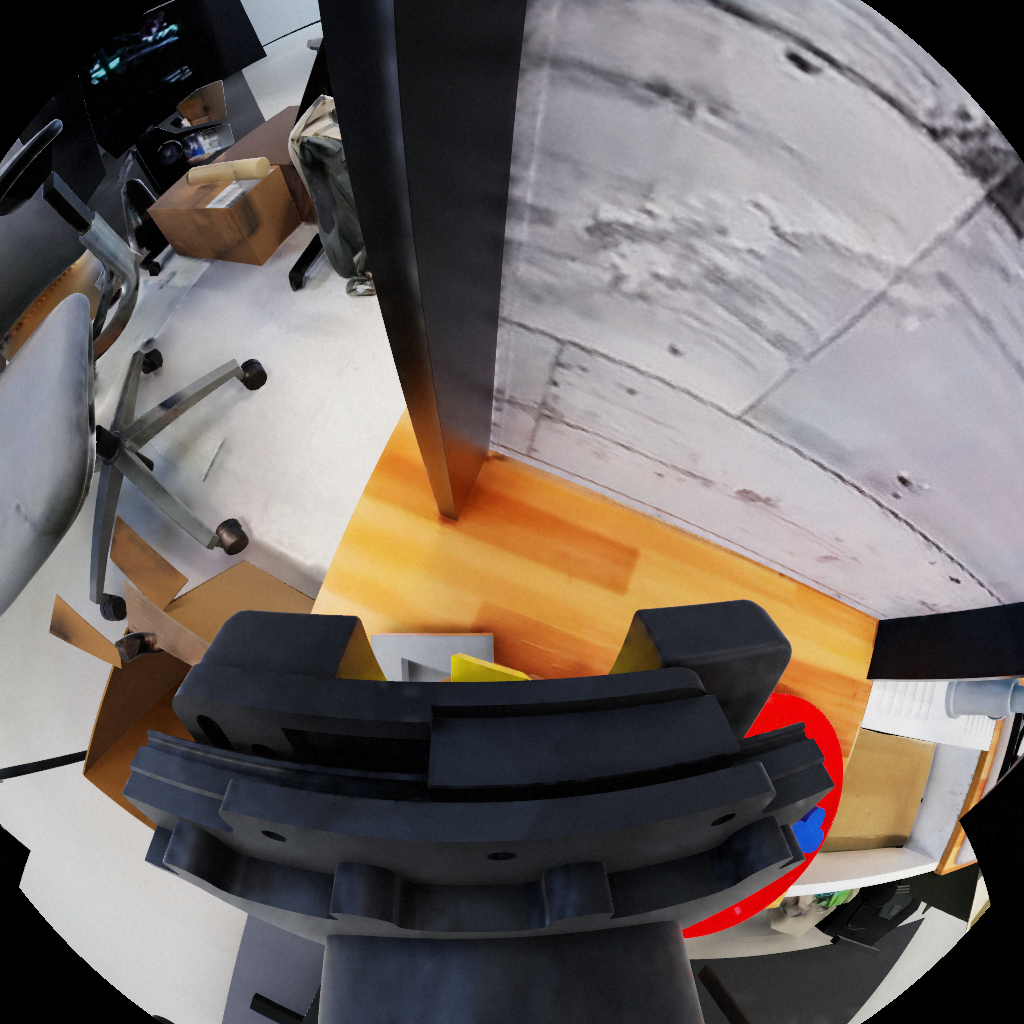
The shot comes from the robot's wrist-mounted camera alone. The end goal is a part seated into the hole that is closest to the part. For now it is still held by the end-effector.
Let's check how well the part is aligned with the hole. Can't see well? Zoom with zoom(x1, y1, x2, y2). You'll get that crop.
zoom(330, 570, 630, 870)
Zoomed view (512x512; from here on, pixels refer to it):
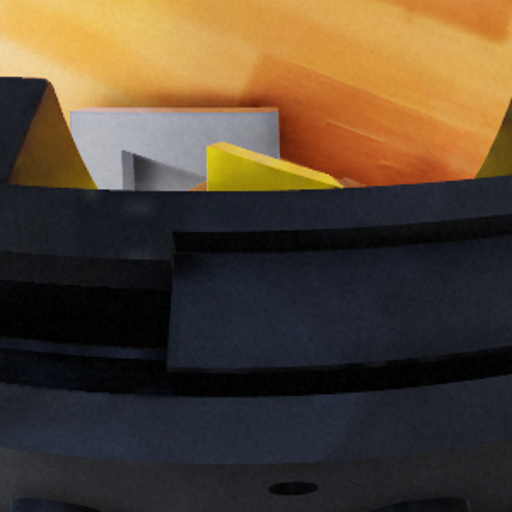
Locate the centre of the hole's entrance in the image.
(177, 237)
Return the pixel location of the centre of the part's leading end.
(278, 235)
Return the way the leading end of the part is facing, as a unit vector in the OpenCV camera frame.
[-0.05, 0.30, 0.95]
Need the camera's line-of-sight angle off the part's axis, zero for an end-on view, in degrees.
9°
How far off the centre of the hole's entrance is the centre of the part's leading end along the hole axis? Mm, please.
Can't tell exactly from nearly end-on: about 21 to 44 mm. A look from the side would settle it.
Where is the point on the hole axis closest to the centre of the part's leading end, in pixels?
(164, 262)
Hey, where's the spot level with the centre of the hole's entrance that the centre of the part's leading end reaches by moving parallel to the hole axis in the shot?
(276, 213)
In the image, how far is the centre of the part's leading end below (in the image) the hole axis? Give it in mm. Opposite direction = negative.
-8
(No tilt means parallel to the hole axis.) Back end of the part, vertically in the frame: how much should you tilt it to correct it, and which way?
5°, down
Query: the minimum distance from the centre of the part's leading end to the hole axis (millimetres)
29 mm
